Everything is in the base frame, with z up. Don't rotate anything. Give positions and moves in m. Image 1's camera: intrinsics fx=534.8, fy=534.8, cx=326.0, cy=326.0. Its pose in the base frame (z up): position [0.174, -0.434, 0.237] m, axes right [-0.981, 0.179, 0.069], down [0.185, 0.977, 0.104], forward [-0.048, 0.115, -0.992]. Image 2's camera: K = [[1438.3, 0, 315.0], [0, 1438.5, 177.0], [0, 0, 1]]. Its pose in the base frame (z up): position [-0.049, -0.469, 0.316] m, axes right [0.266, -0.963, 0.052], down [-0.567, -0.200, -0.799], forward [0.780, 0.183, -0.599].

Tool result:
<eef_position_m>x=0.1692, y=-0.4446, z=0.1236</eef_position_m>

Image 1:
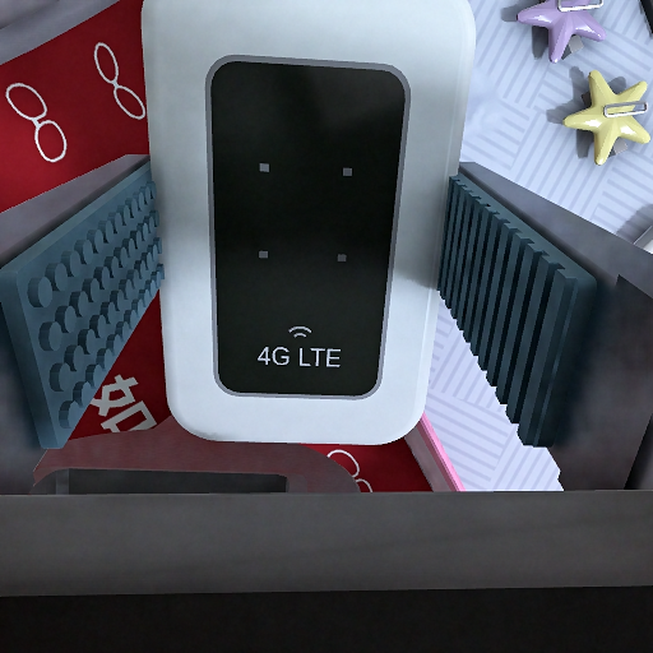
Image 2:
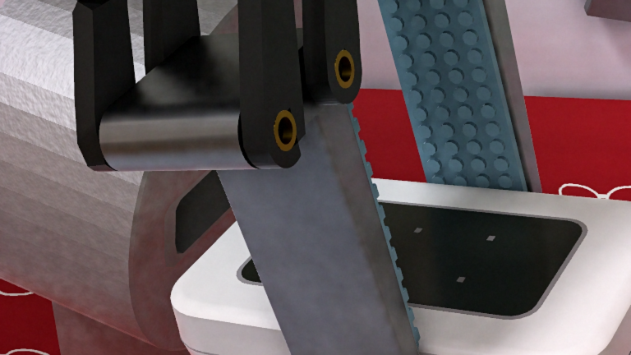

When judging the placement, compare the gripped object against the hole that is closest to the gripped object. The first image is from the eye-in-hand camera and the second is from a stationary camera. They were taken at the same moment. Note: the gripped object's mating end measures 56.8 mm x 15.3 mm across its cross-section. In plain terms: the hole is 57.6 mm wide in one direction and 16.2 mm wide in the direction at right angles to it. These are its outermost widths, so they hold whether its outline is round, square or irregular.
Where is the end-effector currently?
x=0.1692, y=-0.4446, z=0.1236

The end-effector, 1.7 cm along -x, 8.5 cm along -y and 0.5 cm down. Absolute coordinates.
x=0.1522, y=-0.5296, z=0.1186
